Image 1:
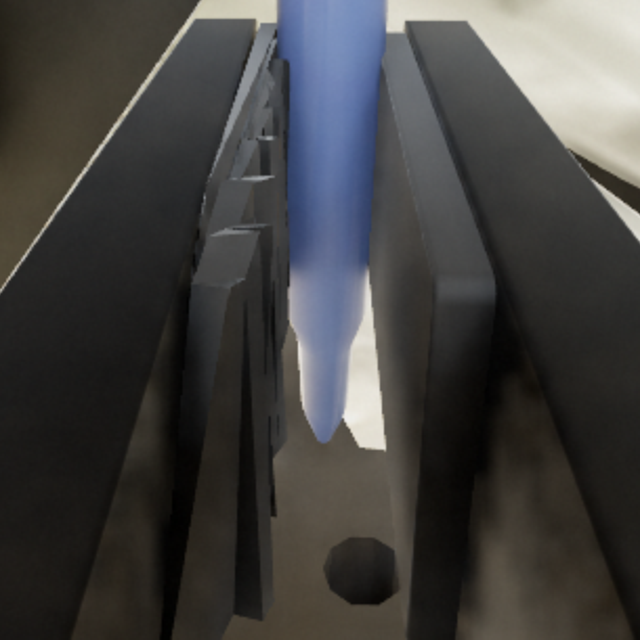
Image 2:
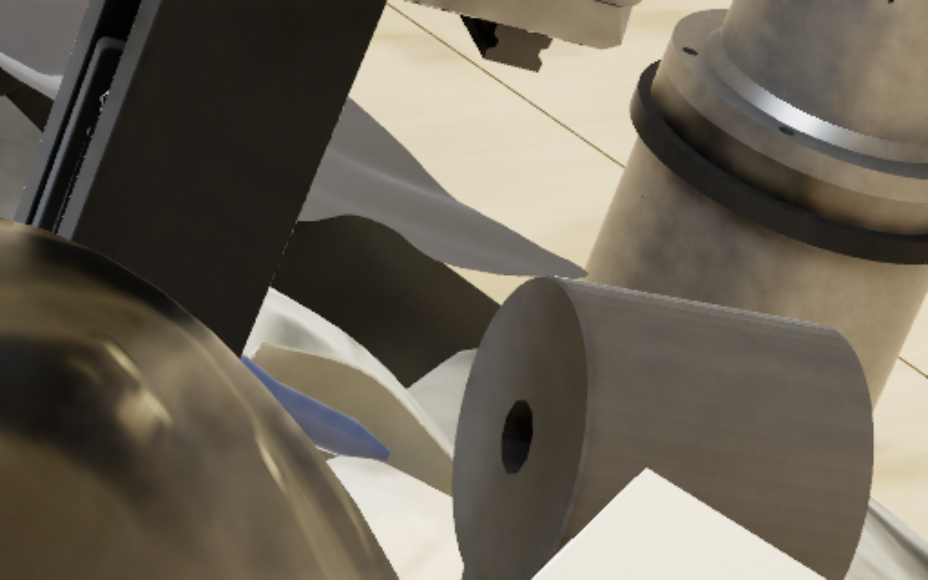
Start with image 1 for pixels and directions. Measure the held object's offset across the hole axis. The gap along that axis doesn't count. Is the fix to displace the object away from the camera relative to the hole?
No

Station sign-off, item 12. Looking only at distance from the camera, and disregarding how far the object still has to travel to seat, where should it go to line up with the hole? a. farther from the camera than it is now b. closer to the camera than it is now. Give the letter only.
b

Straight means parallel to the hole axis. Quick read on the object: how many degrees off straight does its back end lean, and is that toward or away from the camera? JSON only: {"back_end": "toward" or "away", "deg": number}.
{"back_end": "toward", "deg": 15}

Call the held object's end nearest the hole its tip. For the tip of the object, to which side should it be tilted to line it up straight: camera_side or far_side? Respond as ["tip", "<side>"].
["tip", "camera_side"]

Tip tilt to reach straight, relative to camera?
15° toward the camera.

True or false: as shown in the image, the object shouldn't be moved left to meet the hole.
True
